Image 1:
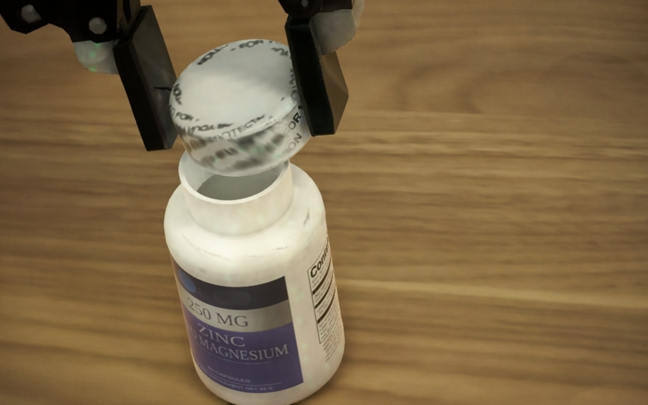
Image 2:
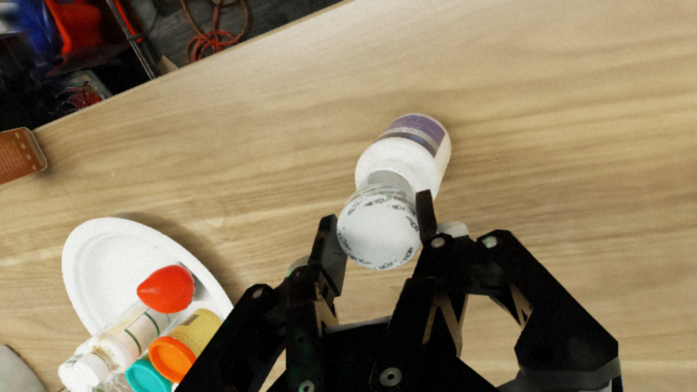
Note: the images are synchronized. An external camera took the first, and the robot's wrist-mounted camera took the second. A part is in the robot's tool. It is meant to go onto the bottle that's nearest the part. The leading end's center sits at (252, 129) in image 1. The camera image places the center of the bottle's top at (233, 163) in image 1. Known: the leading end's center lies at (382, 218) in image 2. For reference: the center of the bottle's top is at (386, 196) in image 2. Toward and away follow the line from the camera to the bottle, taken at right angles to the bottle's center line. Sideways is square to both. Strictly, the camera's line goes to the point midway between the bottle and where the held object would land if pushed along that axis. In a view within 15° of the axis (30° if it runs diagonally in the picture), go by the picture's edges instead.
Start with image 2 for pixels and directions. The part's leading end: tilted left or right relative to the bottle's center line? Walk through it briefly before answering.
Leading end at (382, 218)
10 mm back along its center line: (379, 227)
If it were straight, that would be at (376, 228)
The difference has a component of 2.3 px right
At about 2.1 px/mm, that's 2.3 / 2.1 = 1.1 mm
Its tail end leans asin(1.1 / 10) = 6° that way, so its leading end points left
So: left

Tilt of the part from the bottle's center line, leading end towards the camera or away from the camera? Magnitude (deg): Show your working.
Leading end at (382, 218)
10 mm back along its center line: (379, 227)
If it were straight, that would be at (376, 228)
The difference has a component of 1.9 px towards the camera
At about 1.76 px/mm, that's 1.9 / 1.76 = 1.1 mm
Its tail end leans asin(1.1 / 10) = 6° that way, so its leading end points away from the camera
So: away, 6°

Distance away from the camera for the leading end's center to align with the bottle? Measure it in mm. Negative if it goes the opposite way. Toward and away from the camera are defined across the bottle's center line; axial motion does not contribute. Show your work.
Image 2: leading end at (382, 218), bottle at (386, 196)
Image 1: leading end at (252, 129), bottle at (233, 163)
Let g be the gap along the axis, d the offset away from image 2's camera, and s the offset to the right in image 2
s ≈ 3.9 mm
In image 2 it looks 10.6 mm out along the axis: 0.47 g + 0.88 d - 0.02 s = 10.6
In image 1 it looks 8.5 mm out along the axis: 0.71 g + 0.32 d + 0.62 s = 8.5
Solving: g = 4.1 mm, d = 10.0 mm
So: -10.0

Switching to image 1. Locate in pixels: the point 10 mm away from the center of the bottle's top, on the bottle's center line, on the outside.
(228, 138)

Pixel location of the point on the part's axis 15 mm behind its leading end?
(237, 90)

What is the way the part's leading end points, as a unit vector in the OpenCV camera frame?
[0.26, 0.69, 0.68]

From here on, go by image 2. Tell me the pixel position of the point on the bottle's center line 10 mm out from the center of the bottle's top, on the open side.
(380, 205)

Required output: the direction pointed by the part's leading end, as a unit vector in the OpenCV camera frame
[0.18, -0.37, 0.91]

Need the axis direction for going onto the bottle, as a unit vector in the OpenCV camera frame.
[0.32, -0.40, 0.86]

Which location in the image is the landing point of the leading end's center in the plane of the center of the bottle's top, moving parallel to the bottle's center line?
(384, 215)

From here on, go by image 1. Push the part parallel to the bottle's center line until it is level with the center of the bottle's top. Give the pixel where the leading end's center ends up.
(254, 139)

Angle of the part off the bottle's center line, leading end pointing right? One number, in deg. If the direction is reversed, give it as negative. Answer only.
9

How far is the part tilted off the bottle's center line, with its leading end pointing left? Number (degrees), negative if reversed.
-9
